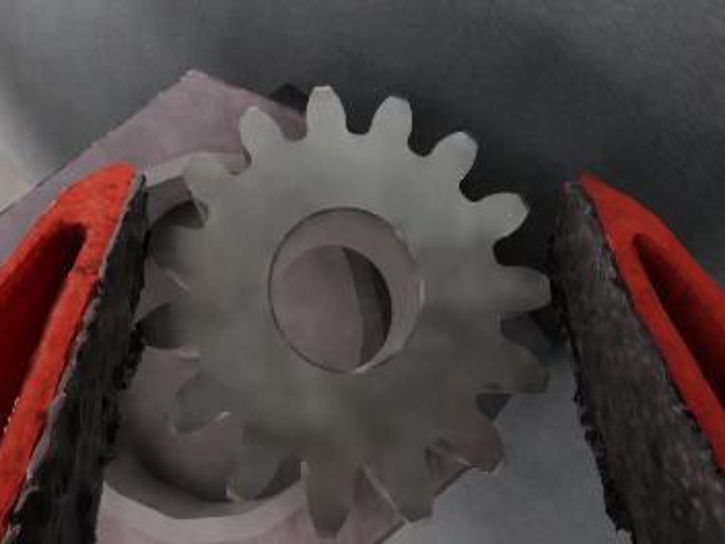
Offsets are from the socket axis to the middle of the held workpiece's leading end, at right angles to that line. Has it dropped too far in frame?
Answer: No
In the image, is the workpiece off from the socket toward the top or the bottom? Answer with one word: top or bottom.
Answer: top
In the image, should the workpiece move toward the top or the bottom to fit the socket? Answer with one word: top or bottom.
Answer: bottom
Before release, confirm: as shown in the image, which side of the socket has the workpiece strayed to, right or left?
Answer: Right
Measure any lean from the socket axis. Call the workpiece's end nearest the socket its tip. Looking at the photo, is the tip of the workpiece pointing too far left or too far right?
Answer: It's pointing too far left.
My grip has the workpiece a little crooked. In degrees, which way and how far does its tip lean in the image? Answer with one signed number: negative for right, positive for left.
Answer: 11.6°
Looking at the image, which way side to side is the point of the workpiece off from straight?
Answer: Left
